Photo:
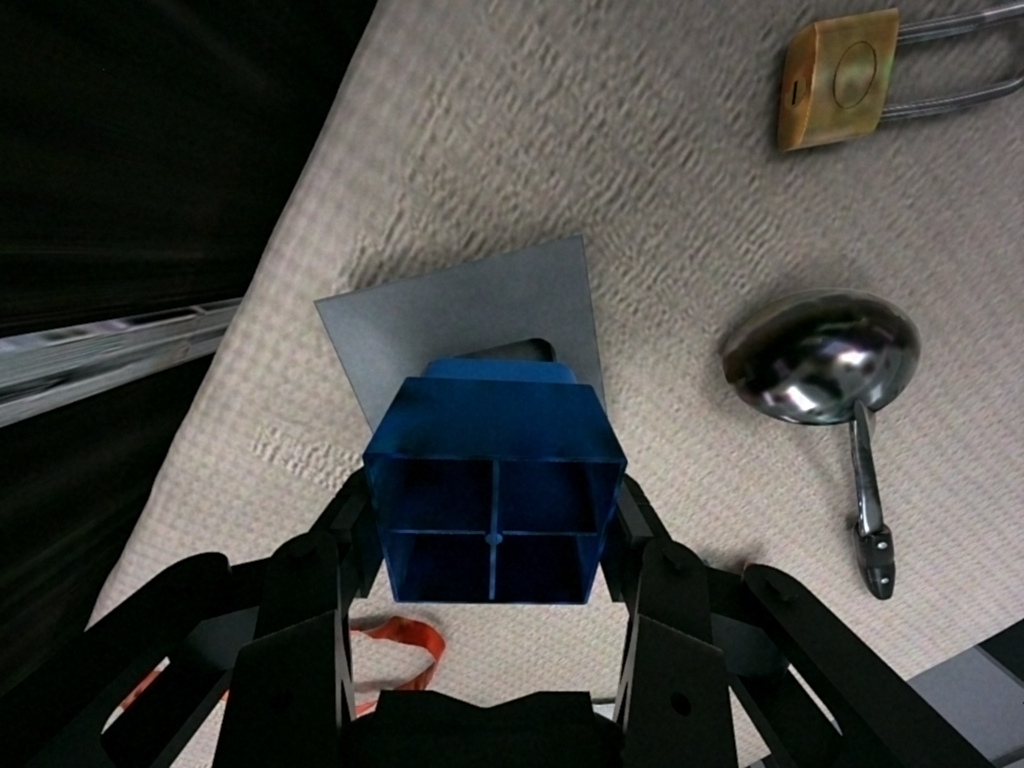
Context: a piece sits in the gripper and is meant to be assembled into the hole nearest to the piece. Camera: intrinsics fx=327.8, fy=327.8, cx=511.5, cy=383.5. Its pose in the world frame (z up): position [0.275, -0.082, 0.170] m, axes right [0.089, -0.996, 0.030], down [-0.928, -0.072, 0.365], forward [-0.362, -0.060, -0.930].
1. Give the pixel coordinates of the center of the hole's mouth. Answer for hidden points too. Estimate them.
(499, 413)

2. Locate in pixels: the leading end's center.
(498, 424)

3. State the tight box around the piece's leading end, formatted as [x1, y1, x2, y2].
[423, 356, 577, 478]

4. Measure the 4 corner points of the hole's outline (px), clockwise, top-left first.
(413, 365), (551, 333), (574, 455), (455, 480)

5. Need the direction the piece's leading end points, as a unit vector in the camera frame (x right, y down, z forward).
[-0.01, -0.48, 0.88]

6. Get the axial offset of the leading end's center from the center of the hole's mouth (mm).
10.0 mm

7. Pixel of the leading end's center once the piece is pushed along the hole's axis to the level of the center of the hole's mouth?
(498, 413)

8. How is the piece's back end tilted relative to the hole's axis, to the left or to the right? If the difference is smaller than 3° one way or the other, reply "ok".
ok

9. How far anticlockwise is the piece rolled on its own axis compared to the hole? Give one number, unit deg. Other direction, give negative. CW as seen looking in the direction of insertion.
-16

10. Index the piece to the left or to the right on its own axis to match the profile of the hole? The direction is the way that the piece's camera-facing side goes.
Left

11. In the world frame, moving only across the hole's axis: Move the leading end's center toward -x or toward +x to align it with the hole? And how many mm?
+x, 0.1 mm

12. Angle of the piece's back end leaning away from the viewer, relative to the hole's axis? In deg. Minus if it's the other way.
7

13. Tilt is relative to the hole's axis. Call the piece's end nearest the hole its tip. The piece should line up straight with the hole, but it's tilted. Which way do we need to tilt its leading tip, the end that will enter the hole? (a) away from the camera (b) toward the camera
a

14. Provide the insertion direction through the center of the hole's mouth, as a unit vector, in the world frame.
[0.00, 0.00, -1.00]

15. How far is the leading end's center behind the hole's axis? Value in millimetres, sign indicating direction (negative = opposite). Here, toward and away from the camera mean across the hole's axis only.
0.1

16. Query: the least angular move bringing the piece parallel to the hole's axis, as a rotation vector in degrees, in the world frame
[0, 7, 0]

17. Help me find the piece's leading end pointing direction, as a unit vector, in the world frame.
[0.13, -0.01, -0.99]

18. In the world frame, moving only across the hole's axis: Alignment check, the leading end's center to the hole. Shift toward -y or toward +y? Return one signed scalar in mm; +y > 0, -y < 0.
-0.2
